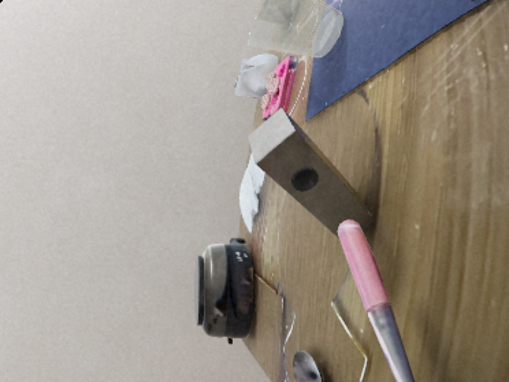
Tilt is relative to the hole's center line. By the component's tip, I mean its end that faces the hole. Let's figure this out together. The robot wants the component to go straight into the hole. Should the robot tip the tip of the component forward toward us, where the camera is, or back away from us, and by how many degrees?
Back away from us, 8 degrees.
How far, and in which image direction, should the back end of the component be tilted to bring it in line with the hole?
6° to the right
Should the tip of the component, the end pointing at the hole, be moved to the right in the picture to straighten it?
No
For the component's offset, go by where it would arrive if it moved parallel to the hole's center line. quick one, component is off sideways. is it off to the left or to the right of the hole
to the right
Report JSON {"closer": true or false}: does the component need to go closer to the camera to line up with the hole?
{"closer": true}
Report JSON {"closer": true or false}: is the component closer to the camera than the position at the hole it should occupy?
{"closer": false}
